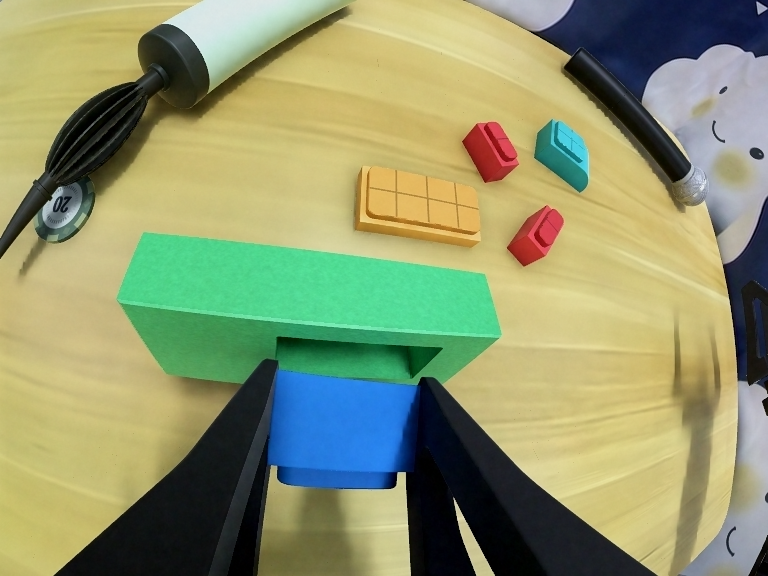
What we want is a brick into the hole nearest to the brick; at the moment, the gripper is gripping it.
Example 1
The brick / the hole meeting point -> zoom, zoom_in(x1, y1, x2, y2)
zoom_in(170, 260, 470, 560)
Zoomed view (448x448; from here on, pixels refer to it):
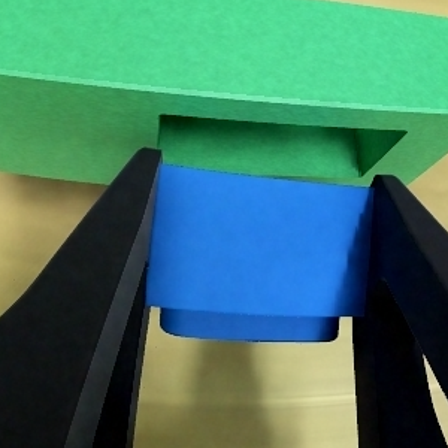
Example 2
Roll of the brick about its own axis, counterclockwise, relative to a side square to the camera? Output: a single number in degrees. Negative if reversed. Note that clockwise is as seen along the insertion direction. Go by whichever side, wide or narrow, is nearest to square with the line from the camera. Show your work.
Across its leading end, its midline runs from [157, 165] to [359, 188]
Square to the camera, that would run from [159, 166] to [365, 188]
So it's rolled about 12° clockwise
Final answer: -12
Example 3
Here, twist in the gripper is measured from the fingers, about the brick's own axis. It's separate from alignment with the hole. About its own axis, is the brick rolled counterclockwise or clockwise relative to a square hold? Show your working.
Across its leading end, its midline runs from [157, 165] to [359, 188]
Square in the fingers, that would run from [157, 166] to [362, 188]
So it's rolled about 6° clockwise
Final answer: clockwise
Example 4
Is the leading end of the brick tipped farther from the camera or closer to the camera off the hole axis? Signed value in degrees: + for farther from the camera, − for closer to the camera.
-17
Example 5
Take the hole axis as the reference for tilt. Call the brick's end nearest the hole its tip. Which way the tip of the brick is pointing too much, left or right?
It points too much to the right.
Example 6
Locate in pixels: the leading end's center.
[262, 179]
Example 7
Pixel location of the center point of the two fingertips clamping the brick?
[264, 190]
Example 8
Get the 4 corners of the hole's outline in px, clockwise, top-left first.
[157, 113], [409, 130], [361, 177], [155, 167]
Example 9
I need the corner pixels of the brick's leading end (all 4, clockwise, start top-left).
[158, 162], [379, 187], [341, 189], [156, 167]
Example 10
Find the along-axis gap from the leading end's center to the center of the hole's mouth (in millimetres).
4.5 mm
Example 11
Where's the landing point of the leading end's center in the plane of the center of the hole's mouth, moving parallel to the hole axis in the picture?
[261, 152]
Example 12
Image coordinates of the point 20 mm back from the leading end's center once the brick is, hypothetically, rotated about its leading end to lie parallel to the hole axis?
[267, 312]
